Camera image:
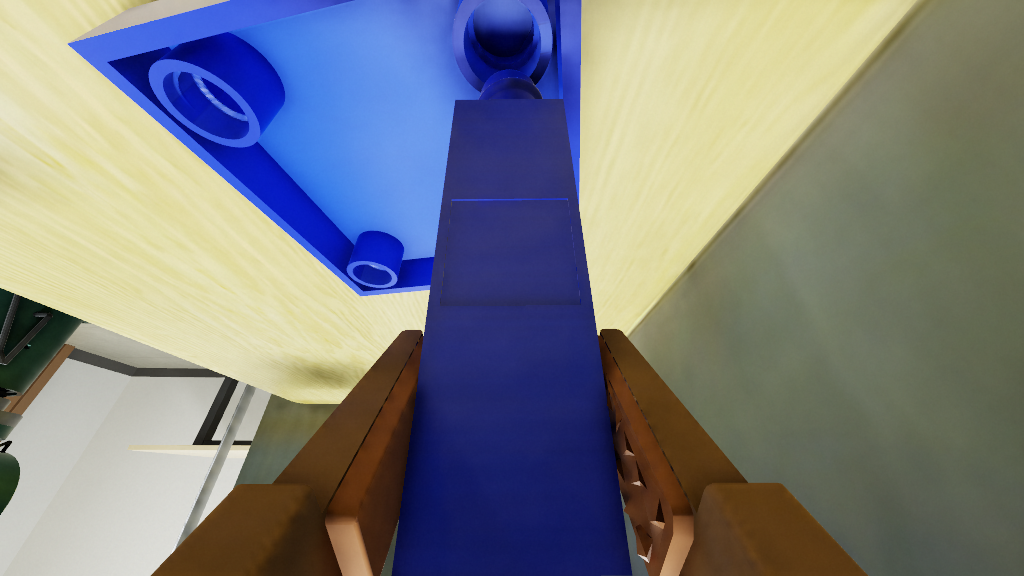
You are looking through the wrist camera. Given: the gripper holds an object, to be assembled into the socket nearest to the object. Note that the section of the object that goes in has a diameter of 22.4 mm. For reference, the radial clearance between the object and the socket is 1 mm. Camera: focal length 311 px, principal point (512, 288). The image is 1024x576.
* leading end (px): (509, 99)
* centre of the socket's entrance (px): (502, 47)
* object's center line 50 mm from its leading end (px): (509, 207)
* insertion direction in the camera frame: [0.00, -0.85, 0.53]
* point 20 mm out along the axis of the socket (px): (501, 78)
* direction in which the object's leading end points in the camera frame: [-0.01, -0.88, 0.47]
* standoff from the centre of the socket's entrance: 3 mm
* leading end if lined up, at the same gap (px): (502, 51)
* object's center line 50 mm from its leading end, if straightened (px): (507, 198)
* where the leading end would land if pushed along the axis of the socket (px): (509, 95)
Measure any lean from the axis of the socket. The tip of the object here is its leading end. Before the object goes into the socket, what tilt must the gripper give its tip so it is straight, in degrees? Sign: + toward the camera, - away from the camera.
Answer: -3.6°
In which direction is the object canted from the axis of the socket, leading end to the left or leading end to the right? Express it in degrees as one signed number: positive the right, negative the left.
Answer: -0.7
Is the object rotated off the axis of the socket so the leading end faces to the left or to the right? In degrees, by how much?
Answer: left, 0.7 degrees
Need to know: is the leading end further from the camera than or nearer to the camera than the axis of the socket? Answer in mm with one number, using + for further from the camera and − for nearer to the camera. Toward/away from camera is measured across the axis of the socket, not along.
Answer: +14
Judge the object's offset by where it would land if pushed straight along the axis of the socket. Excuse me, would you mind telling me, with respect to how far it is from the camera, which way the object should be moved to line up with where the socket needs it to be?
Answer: Nearer the camera
